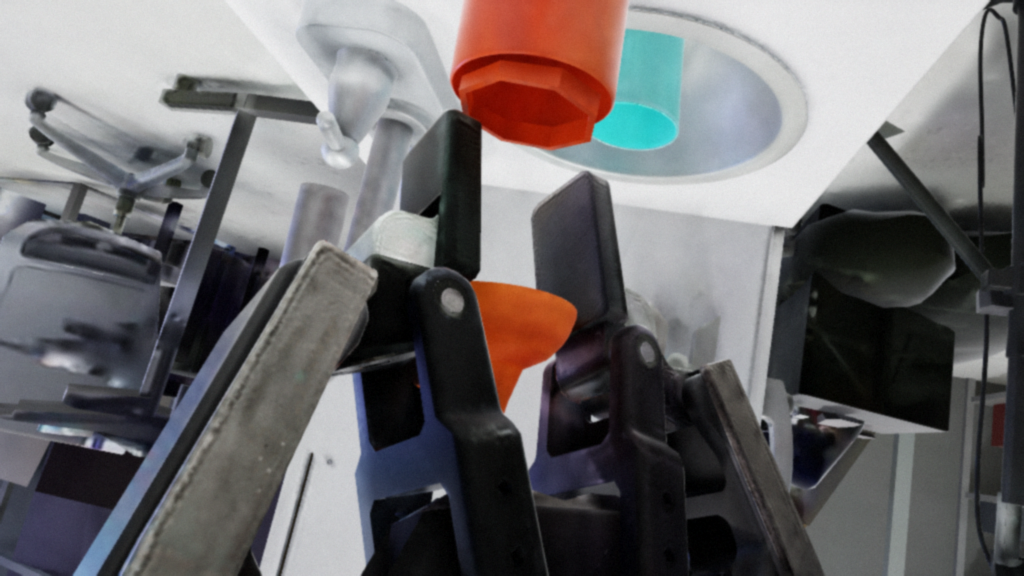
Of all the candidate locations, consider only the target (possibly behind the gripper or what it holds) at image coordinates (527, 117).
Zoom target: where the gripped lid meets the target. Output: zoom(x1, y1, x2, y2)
zoom(340, 0, 730, 390)
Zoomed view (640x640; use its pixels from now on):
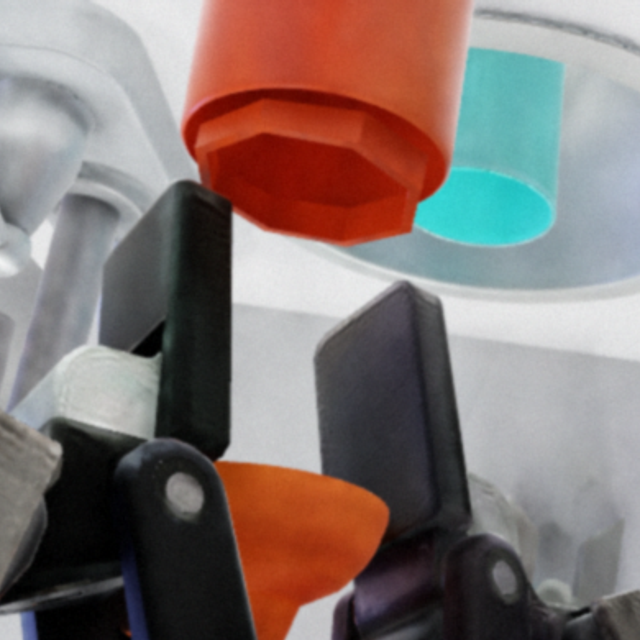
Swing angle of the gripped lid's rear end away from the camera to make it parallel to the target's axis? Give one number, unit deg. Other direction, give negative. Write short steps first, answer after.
If it were straight, the gripped lid would be seen about 80° from end-on
It's seen about 74° from end-on
Its rear end leans 80 - 74 = 6° toward the camera, so its leading end points away from the camera
=> 6
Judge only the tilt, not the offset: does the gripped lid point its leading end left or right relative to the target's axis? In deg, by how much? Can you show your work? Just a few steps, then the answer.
Leading end at [253, 499]
10 mm back along its center line: [244, 575]
If it were straight, that would be at [236, 575]
The difference has a component of 7.1 px right
At about 7.89 px/mm, that's 7.1 / 7.89 = 0.9 mm
Its rear end leans asin(0.9 / 10) = 5° that way, so its leading end points left
=> Left, 5°
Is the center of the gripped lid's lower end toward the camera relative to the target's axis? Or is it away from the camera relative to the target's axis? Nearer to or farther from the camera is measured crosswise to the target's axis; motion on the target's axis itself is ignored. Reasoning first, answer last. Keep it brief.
Leading end at [253, 499], target at [307, 192]
Gap along the axis ≈ 37.3 mm
Pushed straight on, it lands at [310, 236]
Its miss has a component of 42.6 px away from the camera
Scale that way ≈ 3.39 px/mm
Offset = 42.6 / 3.39 = 12.6 mm
=> Away
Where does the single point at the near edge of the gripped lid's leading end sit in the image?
[261, 457]
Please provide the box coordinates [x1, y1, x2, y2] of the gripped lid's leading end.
[117, 453, 388, 536]
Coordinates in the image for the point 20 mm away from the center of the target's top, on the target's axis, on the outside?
[274, 341]
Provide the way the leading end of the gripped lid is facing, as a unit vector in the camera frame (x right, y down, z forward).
[0.11, -0.95, 0.31]
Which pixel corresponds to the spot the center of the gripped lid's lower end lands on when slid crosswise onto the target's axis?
[243, 479]
